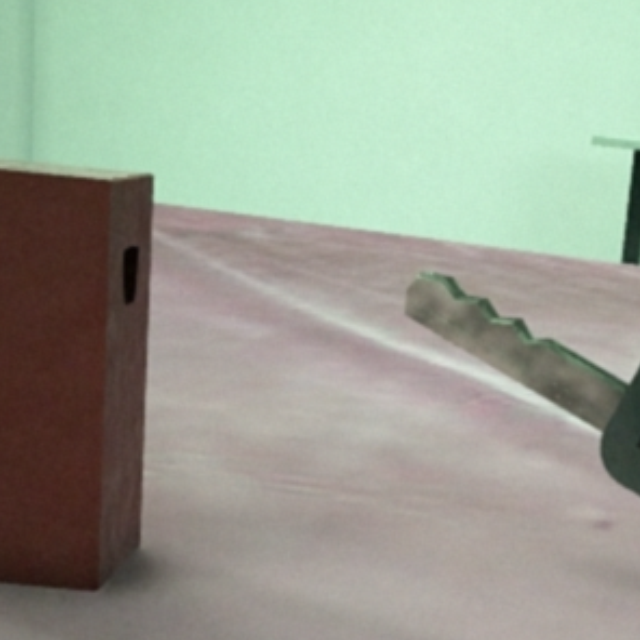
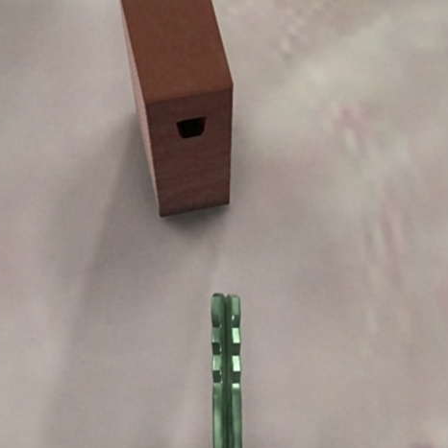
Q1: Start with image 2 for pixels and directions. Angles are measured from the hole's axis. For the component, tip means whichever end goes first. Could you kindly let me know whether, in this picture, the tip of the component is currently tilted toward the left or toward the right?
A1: The tip is tilted toward the right.

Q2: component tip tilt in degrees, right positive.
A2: 13

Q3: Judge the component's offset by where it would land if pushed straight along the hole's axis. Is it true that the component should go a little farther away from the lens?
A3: Yes

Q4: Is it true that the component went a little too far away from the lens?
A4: No

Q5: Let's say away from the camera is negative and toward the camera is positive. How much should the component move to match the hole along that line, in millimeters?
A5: -2 mm

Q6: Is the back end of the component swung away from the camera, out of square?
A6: Yes

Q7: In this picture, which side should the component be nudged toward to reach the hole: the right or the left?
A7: It should be nudged toward the right.

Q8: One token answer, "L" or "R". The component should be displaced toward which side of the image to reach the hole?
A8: R
